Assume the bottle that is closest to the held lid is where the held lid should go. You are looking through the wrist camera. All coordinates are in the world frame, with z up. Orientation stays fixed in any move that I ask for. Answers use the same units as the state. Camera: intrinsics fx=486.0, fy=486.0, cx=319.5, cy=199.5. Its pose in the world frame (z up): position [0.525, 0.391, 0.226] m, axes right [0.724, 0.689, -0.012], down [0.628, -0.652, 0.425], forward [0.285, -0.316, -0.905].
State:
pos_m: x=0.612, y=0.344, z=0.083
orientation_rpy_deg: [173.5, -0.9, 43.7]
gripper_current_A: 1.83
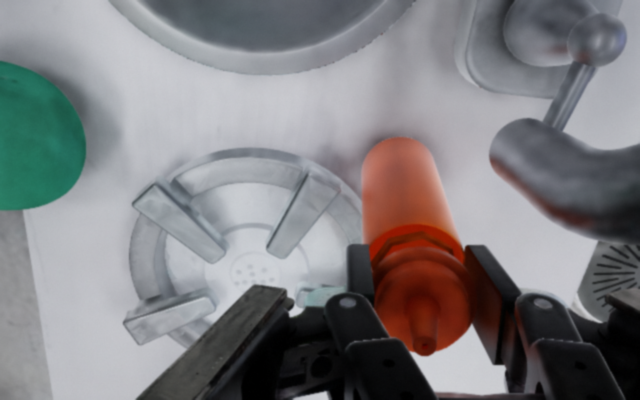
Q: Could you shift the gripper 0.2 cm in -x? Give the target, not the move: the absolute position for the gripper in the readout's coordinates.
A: x=0.610, y=0.344, z=0.083

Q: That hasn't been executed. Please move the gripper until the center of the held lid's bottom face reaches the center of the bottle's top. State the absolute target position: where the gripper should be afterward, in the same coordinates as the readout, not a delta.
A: x=0.609, y=0.346, z=0.075
